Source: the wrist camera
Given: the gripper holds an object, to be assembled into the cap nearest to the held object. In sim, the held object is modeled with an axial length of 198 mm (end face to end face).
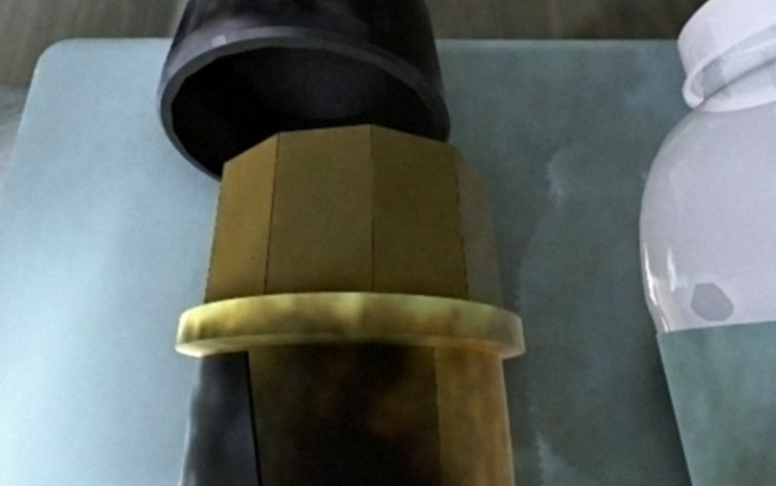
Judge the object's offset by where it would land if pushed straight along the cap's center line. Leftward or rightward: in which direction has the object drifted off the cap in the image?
Rightward
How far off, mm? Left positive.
-8 mm
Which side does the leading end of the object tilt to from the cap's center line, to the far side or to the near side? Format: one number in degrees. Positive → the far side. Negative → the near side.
0.8
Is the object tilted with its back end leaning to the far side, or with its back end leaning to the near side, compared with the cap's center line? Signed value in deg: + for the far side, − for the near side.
-0.8
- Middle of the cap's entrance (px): (308, 147)
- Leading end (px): (352, 205)
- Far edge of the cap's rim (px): (311, 202)
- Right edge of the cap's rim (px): (433, 155)
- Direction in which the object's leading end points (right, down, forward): [0.01, -0.93, 0.36]
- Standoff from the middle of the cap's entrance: 12 mm
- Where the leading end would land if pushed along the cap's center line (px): (353, 148)
